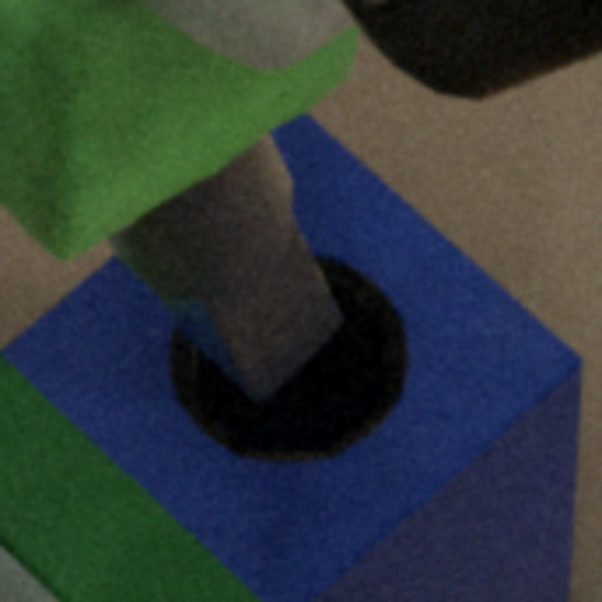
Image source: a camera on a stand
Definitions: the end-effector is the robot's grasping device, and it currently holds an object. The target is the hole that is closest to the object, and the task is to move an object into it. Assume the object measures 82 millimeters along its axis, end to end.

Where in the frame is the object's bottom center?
(268, 338)

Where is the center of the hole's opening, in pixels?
(288, 356)

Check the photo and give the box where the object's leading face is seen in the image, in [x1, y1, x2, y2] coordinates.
[195, 268, 342, 409]

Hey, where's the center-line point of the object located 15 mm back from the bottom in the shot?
(225, 258)

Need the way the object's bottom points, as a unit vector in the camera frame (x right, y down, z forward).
[0.19, 0.33, 0.93]

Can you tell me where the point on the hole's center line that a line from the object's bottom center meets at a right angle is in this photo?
(287, 324)

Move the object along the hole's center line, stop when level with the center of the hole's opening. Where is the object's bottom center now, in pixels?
(270, 370)

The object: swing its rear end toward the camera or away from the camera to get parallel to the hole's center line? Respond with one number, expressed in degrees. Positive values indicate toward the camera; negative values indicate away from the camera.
-7.5

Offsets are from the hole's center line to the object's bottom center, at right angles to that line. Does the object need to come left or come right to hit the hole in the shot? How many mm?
Right, 1.3 mm

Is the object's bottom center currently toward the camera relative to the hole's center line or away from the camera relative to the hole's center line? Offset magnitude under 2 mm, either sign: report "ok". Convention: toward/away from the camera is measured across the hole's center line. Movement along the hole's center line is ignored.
ok

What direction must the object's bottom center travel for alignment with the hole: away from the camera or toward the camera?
Away

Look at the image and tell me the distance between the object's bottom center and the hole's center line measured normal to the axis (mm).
1.6 mm
